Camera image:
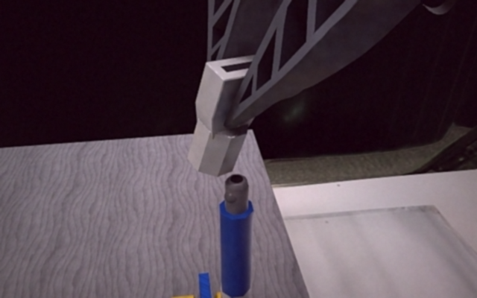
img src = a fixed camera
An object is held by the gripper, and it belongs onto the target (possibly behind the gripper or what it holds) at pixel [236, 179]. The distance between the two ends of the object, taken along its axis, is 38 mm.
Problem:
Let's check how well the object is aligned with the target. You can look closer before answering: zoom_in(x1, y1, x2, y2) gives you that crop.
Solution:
zoom_in(140, 80, 290, 230)
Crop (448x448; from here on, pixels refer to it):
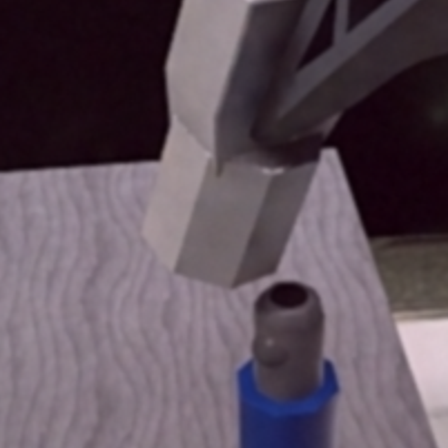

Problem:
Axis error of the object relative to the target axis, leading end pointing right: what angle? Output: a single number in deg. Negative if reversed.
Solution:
-15

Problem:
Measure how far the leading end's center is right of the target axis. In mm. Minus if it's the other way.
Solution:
-8.8

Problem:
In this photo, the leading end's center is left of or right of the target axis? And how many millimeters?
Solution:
Left, 8.8 mm

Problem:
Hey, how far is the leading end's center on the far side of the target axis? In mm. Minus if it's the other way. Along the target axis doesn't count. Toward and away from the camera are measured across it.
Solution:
4.2

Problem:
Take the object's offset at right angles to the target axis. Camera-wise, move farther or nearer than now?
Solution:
Nearer

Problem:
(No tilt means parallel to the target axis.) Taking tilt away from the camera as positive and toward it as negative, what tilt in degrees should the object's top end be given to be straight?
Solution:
+7°
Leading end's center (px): (212, 236)
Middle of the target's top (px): (289, 295)
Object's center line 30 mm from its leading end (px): (283, 26)
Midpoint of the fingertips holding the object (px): (236, 110)
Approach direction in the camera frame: [-0.01, 0.82, 0.57]
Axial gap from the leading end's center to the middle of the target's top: 5.6 mm
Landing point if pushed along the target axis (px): (213, 274)
